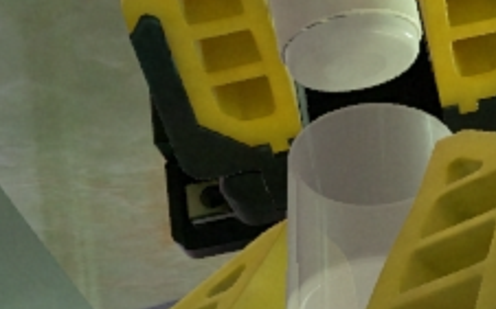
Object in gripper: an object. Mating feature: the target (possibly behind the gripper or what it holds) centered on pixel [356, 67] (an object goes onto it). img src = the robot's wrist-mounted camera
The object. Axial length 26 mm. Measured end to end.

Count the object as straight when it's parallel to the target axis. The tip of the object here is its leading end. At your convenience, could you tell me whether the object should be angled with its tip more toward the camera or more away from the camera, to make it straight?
Toward
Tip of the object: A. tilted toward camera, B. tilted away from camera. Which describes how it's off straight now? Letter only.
B
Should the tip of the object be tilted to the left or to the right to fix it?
The tip should be tilted to the left.
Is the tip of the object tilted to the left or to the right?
The tip is tilted to the right.
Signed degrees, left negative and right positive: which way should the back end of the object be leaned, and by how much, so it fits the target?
+6°
